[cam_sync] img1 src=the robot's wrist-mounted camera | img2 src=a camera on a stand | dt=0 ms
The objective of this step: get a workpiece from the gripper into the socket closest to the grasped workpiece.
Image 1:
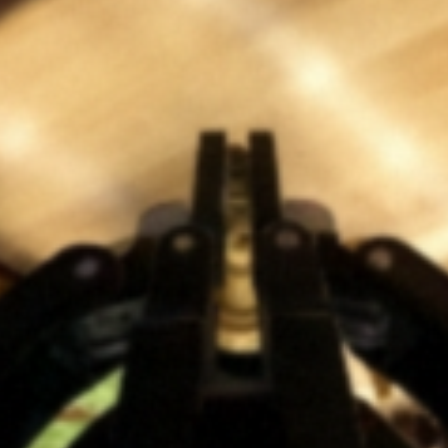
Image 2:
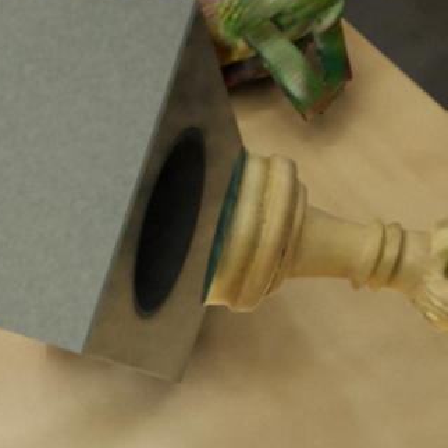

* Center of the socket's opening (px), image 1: (245,330)
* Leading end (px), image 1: (244,317)
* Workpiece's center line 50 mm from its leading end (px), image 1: (239,199)
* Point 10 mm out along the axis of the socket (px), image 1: (251,315)
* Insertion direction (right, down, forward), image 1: [-0.23, 0.72, 0.66]
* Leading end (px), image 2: (220,228)
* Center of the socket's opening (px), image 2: (171,227)
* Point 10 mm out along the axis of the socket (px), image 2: (224,238)
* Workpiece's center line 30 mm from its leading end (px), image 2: (396,260)
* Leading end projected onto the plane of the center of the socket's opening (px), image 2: (174,219)
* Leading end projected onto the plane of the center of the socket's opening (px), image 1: (239,330)
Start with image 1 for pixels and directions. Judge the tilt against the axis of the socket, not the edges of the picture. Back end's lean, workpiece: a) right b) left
b
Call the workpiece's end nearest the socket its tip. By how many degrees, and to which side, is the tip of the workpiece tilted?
15° to the right
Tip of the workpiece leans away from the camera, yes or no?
No
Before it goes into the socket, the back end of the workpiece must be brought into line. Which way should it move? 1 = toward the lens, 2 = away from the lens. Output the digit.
1
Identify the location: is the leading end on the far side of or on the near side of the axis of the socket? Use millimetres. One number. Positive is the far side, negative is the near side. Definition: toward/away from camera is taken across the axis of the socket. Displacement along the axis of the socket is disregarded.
-0.7
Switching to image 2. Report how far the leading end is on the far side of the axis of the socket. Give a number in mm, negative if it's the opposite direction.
+1.2
